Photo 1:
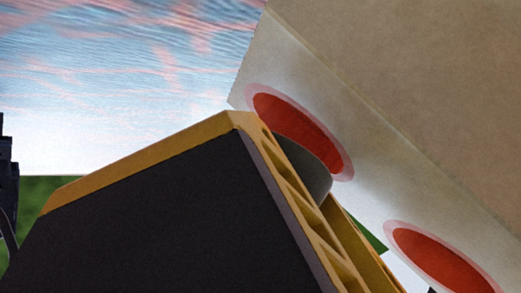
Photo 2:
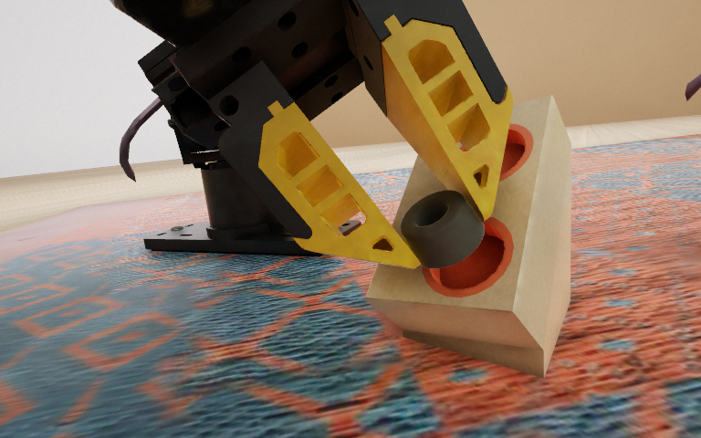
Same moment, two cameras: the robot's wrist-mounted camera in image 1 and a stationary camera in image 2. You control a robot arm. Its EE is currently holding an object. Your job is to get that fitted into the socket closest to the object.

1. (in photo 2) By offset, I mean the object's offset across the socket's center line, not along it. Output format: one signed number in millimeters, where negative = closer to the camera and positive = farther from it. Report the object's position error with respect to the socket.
2.4

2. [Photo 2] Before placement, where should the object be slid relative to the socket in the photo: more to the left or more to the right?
It should be slid more to the right.

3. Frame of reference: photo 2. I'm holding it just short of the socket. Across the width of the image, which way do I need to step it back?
To the right.

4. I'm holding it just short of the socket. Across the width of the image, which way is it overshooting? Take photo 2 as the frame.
To the left.

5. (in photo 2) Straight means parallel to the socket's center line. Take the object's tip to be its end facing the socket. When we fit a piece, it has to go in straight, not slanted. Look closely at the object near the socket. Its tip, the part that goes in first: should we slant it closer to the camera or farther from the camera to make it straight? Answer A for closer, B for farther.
B

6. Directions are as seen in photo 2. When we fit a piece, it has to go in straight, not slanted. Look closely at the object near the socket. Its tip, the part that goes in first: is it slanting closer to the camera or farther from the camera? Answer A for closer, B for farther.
A
